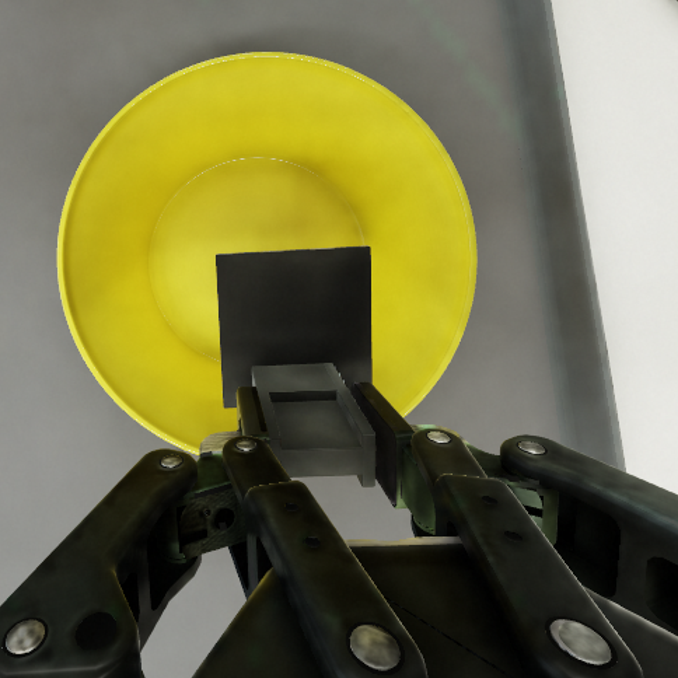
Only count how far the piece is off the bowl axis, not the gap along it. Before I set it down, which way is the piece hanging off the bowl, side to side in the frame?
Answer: Right
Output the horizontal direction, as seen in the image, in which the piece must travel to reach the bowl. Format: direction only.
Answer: left
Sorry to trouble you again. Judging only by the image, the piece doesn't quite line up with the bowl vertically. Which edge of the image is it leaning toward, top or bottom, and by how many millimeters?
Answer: Bottom, 29 mm
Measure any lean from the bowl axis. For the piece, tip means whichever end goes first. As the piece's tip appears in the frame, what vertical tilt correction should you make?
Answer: Tip tilted down
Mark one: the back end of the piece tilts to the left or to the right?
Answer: right
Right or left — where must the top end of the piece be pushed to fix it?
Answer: It must be pushed to the left.
